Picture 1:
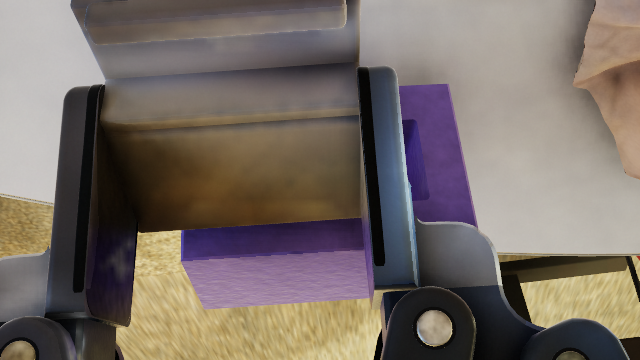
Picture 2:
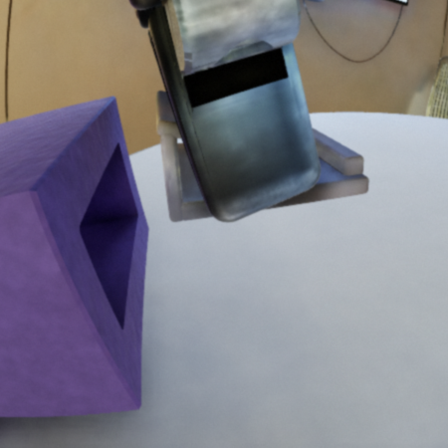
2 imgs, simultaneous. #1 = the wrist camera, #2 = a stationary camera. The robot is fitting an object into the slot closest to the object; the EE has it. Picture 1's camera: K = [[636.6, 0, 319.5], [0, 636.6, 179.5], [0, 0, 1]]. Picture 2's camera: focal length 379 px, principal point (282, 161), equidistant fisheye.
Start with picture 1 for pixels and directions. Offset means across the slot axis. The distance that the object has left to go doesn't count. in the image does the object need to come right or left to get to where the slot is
right

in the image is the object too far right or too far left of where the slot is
too far left

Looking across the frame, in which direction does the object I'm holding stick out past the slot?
To the left.

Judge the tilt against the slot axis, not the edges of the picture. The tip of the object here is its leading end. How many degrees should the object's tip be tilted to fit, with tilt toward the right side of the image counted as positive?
-4°

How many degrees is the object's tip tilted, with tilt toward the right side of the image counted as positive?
4°

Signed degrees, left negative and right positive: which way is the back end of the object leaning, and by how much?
-4°

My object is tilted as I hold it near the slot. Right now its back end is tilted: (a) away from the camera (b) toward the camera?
a

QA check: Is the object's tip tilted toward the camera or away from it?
The tip is tilted 6° toward the camera.

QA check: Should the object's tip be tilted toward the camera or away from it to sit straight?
The tip should be tilted 6° away from the camera.

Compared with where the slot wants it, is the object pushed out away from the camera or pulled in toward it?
Pulled in

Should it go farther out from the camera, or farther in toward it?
Farther out from the camera, 9.8 mm.

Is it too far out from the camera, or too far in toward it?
Too far in toward the camera, 9.8 mm.
